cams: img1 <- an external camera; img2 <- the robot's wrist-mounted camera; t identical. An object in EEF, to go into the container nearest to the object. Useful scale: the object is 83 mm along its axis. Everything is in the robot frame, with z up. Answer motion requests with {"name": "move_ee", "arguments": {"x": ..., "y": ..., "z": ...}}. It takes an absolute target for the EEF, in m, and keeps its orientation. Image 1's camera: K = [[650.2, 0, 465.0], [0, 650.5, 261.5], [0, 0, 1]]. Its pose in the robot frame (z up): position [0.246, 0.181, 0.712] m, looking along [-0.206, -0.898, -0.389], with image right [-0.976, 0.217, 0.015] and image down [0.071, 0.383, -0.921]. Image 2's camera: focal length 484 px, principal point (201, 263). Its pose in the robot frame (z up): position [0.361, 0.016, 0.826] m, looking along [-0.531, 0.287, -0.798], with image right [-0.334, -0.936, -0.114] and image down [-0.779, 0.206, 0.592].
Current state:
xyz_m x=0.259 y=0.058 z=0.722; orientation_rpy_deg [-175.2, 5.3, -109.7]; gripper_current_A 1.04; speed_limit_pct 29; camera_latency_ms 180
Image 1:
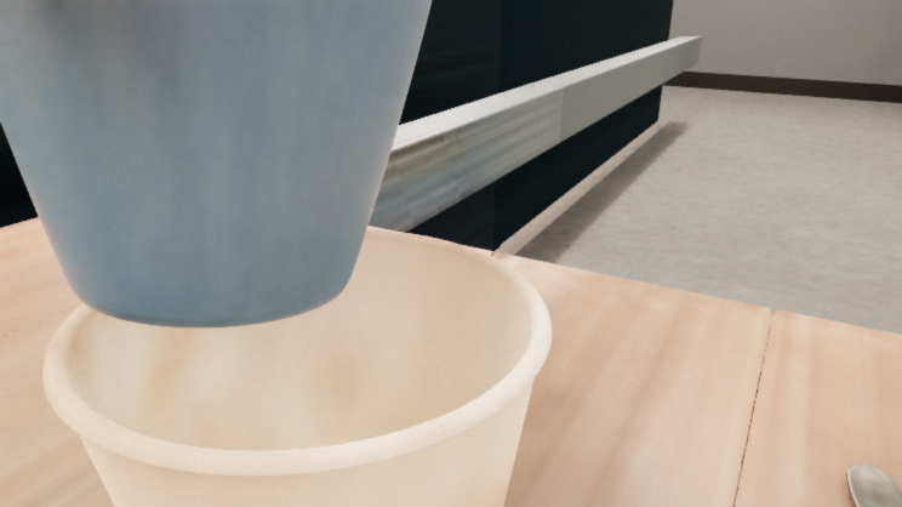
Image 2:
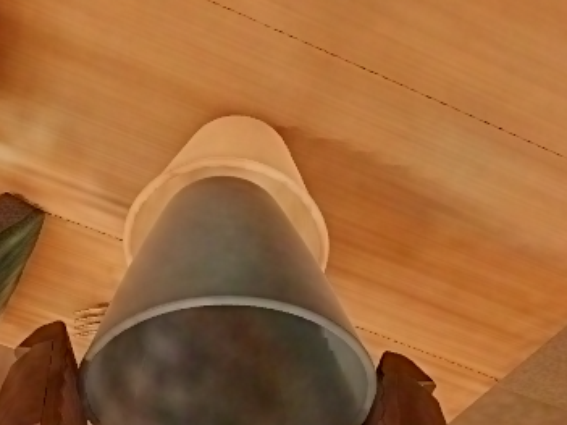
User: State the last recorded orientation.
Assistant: [-175.2, 5.3, -109.7]
